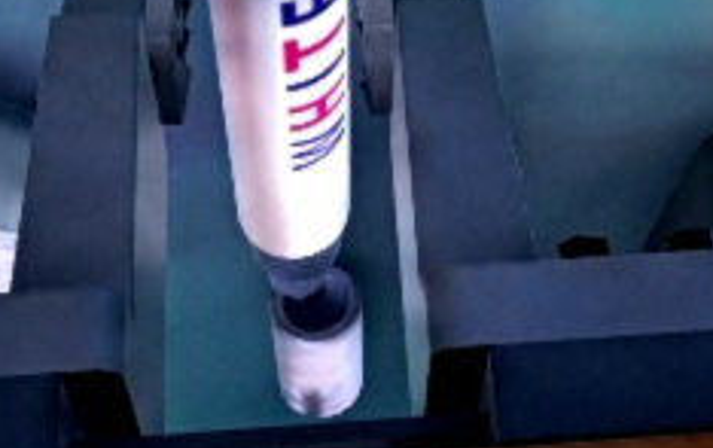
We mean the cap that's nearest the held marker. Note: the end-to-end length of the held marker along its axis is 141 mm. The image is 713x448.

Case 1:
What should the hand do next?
Tilt the held marker's tail end 9 deg away from the camera, pivoting on its leading end. Shift the held marker 2 mm right and 2 mm away from the camera. Then guide it straight in.

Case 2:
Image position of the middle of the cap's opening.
(315, 301)

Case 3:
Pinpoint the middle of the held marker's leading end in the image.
(300, 295)

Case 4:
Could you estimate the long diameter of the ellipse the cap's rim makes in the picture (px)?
68

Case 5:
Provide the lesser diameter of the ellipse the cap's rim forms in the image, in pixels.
59

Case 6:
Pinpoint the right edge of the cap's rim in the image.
(349, 298)

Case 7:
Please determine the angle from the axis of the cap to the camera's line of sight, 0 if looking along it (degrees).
30

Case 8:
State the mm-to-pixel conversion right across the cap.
6.0

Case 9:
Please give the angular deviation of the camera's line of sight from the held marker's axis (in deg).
22

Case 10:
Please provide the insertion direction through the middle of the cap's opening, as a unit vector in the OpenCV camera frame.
[-0.02, 0.68, 0.73]

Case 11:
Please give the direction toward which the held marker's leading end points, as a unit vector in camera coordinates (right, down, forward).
[-0.05, 0.56, 0.83]

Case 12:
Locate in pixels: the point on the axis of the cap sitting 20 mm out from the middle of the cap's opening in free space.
(311, 236)

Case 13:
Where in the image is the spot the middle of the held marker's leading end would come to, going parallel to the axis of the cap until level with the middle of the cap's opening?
(301, 316)

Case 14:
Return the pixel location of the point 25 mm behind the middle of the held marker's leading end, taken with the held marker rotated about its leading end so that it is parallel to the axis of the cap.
(292, 210)

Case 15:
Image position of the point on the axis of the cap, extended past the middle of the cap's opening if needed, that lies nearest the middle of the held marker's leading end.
(314, 280)

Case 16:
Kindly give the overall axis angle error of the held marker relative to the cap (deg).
9
